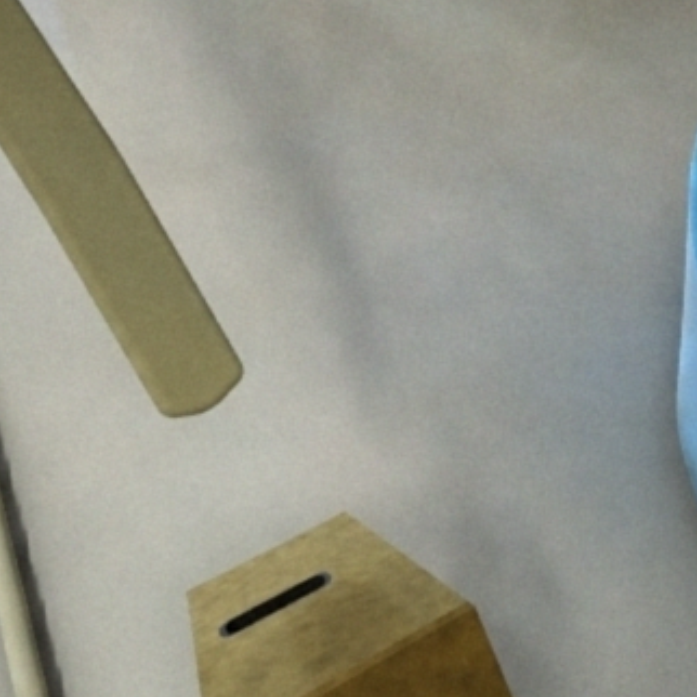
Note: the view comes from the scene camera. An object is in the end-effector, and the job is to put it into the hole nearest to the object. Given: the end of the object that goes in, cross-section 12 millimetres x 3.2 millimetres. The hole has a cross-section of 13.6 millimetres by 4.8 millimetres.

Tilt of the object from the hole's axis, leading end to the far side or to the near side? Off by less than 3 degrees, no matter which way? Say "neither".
far side

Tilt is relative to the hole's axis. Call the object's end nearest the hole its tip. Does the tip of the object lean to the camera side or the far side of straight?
It leans to the far side, by 9°.

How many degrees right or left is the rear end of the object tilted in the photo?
5° left.

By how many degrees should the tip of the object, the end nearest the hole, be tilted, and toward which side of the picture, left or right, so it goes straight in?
5° to the left

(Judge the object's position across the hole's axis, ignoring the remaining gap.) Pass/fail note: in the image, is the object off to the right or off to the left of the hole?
Off to the right

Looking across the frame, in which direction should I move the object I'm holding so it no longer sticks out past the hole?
To the left.

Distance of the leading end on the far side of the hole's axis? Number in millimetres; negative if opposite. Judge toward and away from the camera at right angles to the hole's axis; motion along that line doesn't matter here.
3.5

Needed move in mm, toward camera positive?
3.5 mm

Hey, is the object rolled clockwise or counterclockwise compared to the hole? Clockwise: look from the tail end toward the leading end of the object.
counterclockwise

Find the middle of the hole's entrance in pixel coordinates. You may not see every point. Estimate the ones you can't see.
[276, 603]

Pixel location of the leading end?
[212, 407]

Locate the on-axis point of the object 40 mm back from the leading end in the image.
[41, 95]

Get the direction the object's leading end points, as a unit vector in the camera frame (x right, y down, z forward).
[0.41, 0.87, 0.30]

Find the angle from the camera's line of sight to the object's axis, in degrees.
76 degrees

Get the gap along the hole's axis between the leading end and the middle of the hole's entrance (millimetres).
25.4 mm

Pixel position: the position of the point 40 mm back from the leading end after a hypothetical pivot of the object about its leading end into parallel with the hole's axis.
[76, 102]

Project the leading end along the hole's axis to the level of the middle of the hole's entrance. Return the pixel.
[292, 584]
